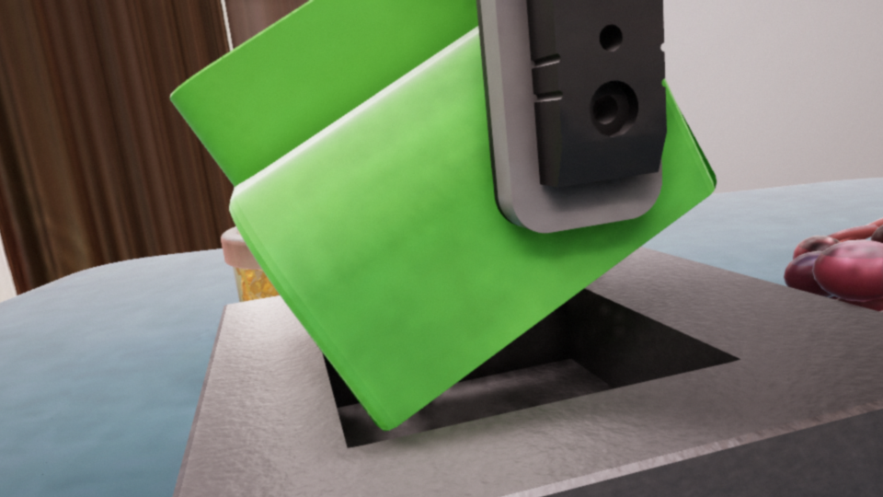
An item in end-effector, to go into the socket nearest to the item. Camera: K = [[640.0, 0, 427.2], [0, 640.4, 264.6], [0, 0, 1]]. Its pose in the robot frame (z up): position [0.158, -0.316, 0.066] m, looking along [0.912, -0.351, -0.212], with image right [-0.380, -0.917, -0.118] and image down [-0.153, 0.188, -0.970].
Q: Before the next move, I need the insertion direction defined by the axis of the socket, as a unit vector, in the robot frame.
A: [0.00, 0.00, -1.00]

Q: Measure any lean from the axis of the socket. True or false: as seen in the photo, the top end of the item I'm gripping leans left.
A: True

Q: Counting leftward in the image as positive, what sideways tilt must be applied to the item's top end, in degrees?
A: -24°

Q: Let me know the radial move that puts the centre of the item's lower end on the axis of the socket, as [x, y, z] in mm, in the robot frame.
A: [0.9, 0.5, 0.0]

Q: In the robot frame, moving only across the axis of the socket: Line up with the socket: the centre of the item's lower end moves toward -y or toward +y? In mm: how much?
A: 0.5 mm +y

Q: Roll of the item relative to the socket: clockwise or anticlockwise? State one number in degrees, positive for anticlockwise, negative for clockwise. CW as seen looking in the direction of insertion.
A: 1

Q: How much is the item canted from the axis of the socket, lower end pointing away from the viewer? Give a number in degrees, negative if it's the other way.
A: 10

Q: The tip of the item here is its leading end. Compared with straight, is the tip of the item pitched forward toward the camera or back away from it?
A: The tip is pitched back away from the camera.

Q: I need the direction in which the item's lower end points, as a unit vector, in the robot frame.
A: [-0.04, -0.44, -0.90]

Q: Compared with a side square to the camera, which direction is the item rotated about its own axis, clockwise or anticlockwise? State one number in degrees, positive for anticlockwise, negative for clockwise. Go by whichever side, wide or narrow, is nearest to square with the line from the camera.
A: 11
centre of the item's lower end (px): (485, 266)
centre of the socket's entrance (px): (488, 339)
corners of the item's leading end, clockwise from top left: (331, 317), (543, 167), (721, 187), (384, 436)
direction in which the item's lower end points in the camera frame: [0.52, 0.79, 0.31]
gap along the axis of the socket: 15.1 mm
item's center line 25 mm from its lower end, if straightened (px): (472, 135)
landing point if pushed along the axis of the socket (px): (492, 339)
